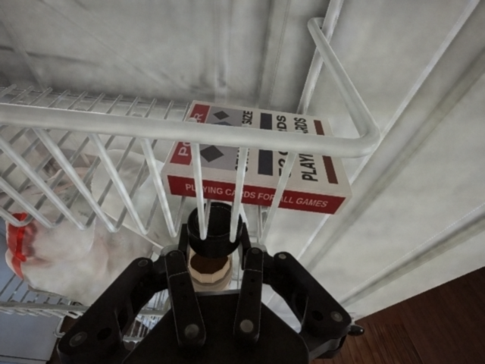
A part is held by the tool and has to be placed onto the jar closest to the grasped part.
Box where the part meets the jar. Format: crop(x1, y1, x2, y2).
crop(160, 190, 270, 300)
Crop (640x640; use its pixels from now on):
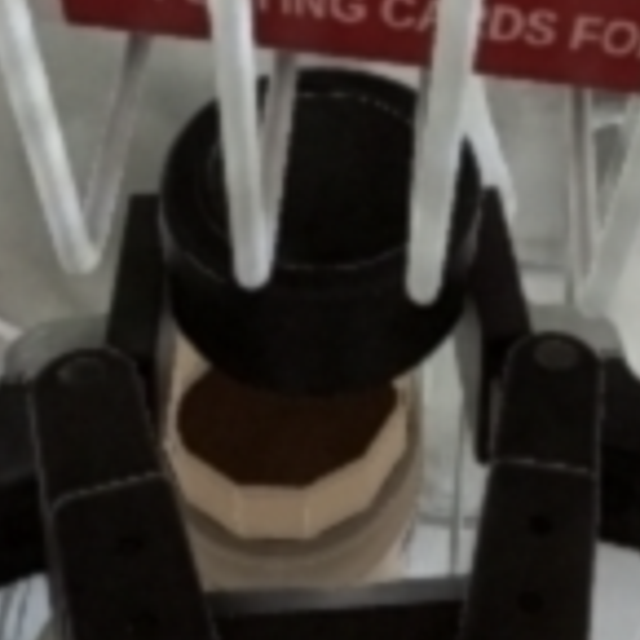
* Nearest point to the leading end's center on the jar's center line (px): (283, 330)
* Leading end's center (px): (320, 267)
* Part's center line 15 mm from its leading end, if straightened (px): (320, 213)
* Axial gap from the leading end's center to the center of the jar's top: 12.2 mm
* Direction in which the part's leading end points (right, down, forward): [-0.09, 0.80, 0.59]
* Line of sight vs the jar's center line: 25°
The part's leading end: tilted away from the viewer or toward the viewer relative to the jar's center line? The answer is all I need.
Toward
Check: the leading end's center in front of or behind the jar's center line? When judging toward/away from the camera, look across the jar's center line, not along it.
Behind
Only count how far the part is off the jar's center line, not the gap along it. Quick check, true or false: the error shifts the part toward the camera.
False
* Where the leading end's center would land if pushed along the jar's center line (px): (320, 307)
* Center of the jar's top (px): (285, 368)
